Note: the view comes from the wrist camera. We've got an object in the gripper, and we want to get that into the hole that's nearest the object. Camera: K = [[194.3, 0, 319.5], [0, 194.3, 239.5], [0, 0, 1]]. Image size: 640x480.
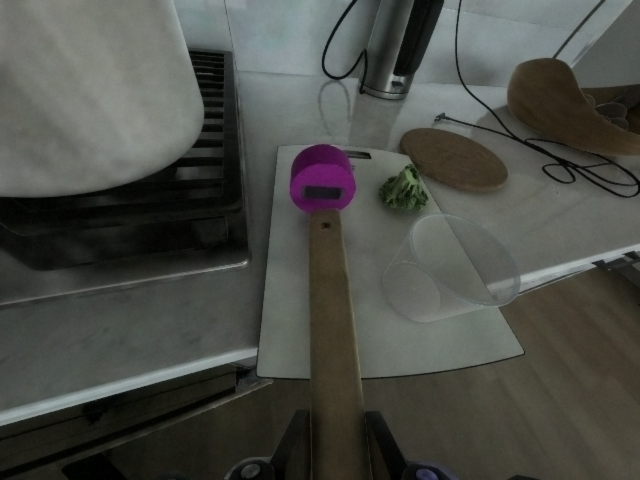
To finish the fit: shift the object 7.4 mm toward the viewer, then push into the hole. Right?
No. Roll the object 13° clockwise, as seen from its tail end. Then make that move, and slide it straight in.
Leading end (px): [324, 210]
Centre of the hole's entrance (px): [322, 193]
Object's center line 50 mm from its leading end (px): [327, 262]
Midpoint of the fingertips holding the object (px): [339, 439]
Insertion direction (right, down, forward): [-0.04, -0.81, 0.58]
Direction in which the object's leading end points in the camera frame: [-0.03, -0.81, 0.59]
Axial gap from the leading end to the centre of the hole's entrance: 13.4 mm
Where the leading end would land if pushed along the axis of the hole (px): [323, 199]
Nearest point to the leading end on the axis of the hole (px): [323, 204]
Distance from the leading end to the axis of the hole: 7.4 mm
